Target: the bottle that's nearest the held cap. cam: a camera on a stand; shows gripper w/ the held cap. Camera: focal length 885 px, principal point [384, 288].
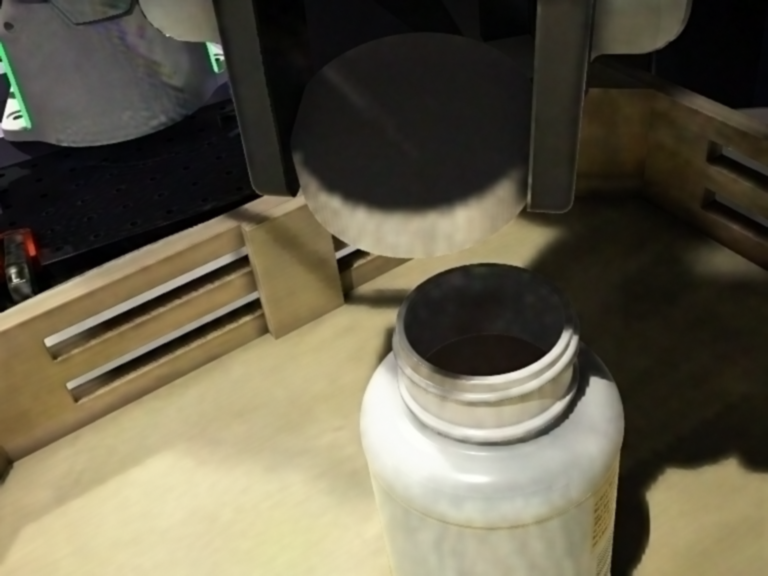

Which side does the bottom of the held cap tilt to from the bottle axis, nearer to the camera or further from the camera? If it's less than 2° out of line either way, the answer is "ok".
Further
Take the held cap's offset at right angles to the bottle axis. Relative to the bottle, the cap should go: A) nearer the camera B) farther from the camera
B
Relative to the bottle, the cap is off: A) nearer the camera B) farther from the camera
A
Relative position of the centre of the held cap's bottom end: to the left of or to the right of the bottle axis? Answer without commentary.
Left
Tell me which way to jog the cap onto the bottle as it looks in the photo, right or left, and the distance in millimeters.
Right, 9.4 millimeters
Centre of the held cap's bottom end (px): [418, 161]
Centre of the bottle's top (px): [483, 317]
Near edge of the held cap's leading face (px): [423, 258]
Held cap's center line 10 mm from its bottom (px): [413, 119]
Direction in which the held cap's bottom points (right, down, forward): [0.11, 0.56, 0.82]
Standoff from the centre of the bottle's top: 38.3 mm
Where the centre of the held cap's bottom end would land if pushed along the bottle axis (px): [436, 326]
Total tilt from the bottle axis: 16°
